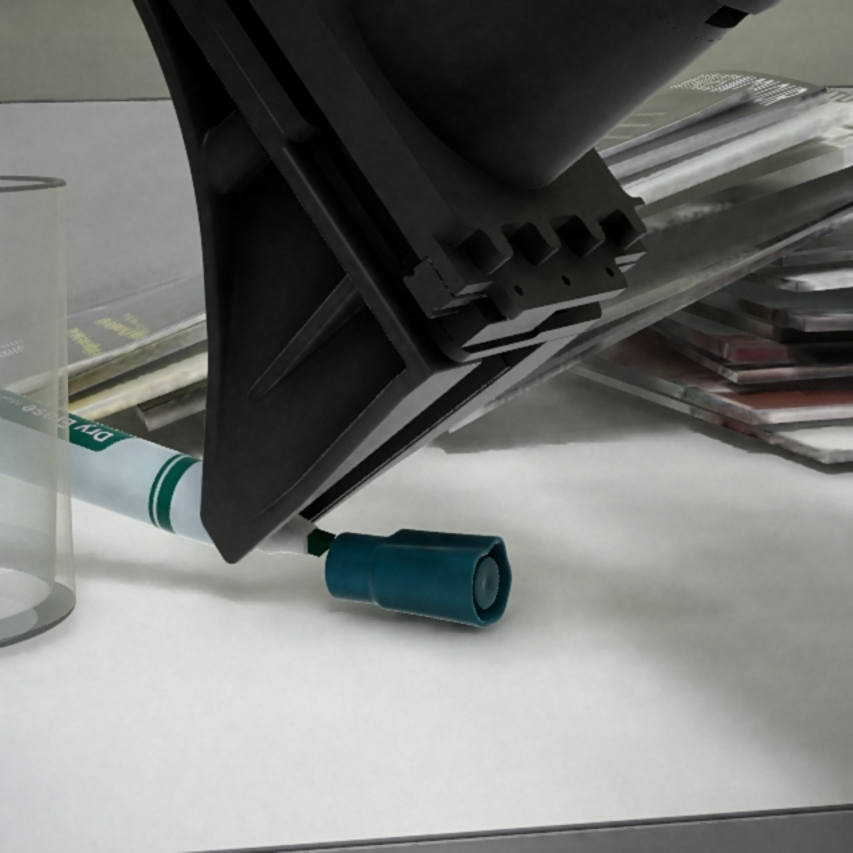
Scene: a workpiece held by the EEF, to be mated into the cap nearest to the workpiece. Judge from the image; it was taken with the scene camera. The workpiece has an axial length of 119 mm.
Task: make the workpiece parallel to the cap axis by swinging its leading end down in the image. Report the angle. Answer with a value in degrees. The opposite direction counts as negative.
-11
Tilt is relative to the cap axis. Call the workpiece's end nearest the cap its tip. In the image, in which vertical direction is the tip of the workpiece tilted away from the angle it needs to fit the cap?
Down
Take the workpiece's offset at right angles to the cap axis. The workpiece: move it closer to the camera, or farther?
Closer
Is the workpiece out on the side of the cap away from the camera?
Yes
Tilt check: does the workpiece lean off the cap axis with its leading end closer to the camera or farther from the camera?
farther
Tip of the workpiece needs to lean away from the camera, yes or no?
No
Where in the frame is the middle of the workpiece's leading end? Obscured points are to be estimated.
(332, 544)
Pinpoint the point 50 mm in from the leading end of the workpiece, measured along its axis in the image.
(141, 477)
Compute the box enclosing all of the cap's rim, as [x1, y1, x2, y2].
[325, 536, 357, 595]
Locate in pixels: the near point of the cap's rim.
(326, 564)
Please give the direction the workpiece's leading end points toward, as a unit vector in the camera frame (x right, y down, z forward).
[0.85, 0.27, -0.45]
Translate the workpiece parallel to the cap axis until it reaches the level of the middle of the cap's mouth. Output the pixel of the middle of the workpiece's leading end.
(346, 546)
